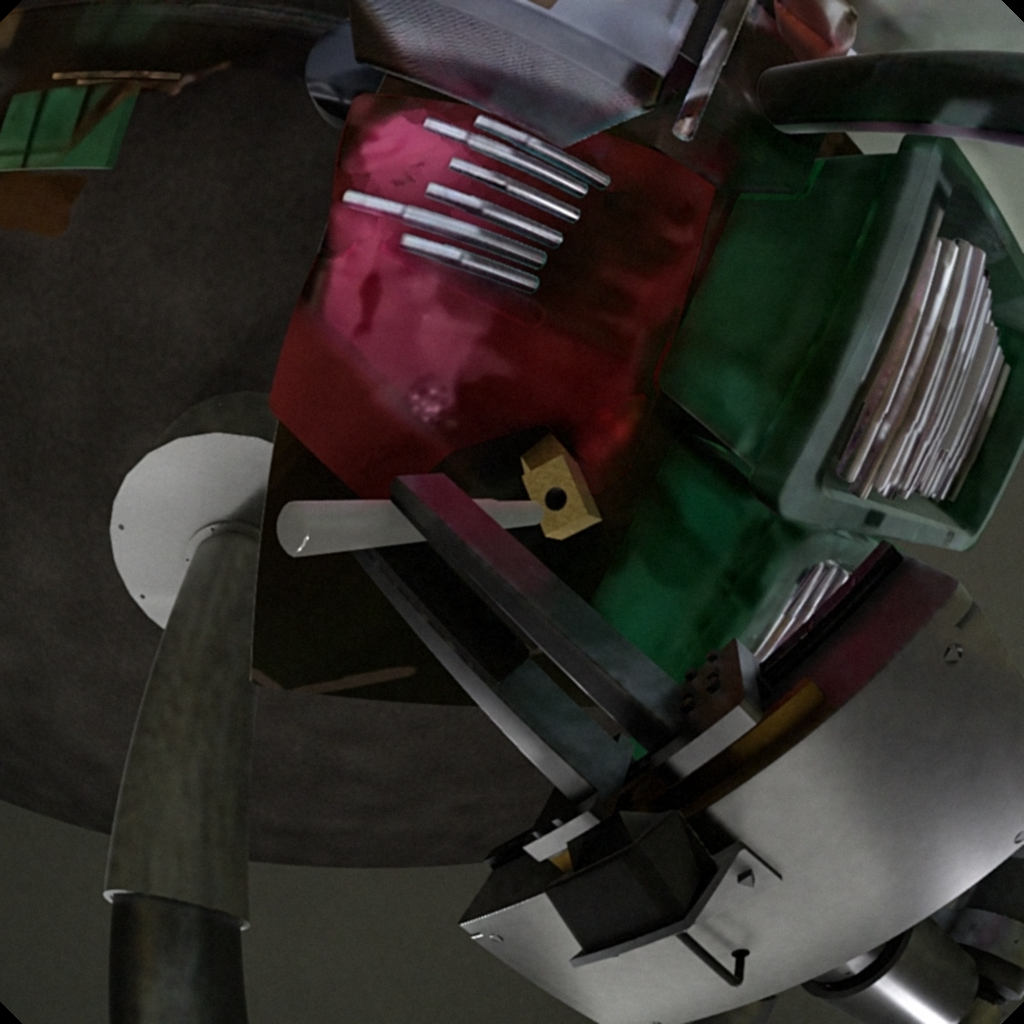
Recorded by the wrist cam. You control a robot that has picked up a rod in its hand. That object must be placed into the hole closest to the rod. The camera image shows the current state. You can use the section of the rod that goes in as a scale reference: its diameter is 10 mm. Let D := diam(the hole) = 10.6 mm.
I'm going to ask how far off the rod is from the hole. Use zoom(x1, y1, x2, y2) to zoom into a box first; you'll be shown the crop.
zoom(480, 480, 600, 600)
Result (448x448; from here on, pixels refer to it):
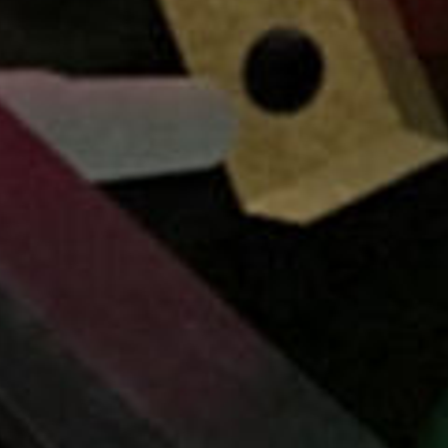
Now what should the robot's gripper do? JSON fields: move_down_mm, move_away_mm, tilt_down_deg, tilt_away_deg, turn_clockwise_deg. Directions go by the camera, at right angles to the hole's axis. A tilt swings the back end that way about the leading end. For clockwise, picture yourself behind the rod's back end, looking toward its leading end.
{"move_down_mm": -8.9, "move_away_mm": 3.9, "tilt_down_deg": -8, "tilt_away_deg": 3, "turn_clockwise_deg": 0}
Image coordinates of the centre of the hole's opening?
[282, 71]
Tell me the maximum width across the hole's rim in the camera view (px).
84 px
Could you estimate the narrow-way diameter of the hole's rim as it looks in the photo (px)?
76 px
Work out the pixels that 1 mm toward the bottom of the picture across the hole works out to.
7.9
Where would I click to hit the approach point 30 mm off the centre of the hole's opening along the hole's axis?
[183, 32]
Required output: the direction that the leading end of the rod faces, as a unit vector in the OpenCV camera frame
[0.44, -0.03, 0.90]
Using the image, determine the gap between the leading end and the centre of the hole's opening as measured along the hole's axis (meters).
0.0259 m
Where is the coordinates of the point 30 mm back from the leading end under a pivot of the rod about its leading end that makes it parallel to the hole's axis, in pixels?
[77, 86]
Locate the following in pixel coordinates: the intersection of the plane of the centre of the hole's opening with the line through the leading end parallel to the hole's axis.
[286, 147]
